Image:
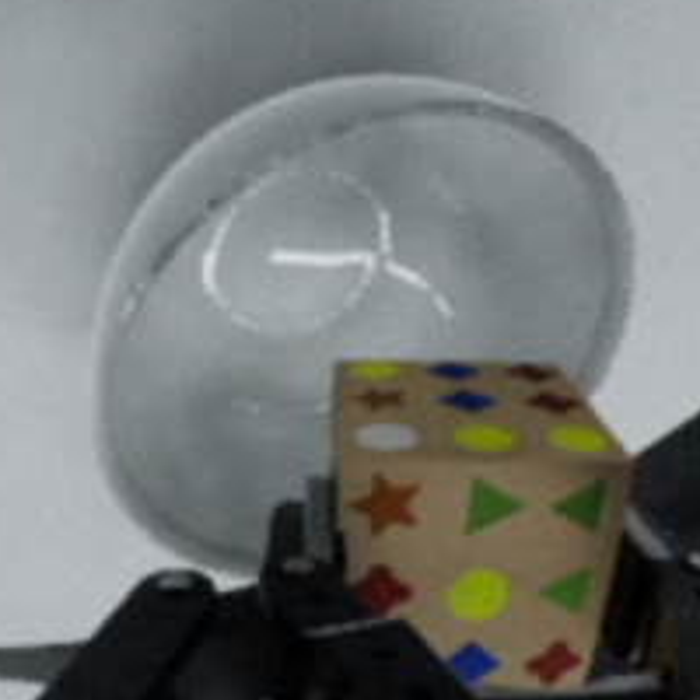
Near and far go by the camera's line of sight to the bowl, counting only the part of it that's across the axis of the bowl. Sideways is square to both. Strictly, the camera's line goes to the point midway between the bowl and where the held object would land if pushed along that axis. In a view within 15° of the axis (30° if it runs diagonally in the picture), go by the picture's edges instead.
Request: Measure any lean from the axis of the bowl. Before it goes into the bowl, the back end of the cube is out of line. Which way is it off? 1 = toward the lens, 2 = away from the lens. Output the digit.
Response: 1
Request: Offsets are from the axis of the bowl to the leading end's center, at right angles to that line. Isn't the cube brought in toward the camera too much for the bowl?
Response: No
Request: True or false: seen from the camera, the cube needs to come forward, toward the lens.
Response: True
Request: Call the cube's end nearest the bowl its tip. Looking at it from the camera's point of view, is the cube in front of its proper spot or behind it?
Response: behind
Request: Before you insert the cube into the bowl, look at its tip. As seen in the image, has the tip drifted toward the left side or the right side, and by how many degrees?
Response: The right side, 7 degrees
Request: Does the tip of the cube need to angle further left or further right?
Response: Further left
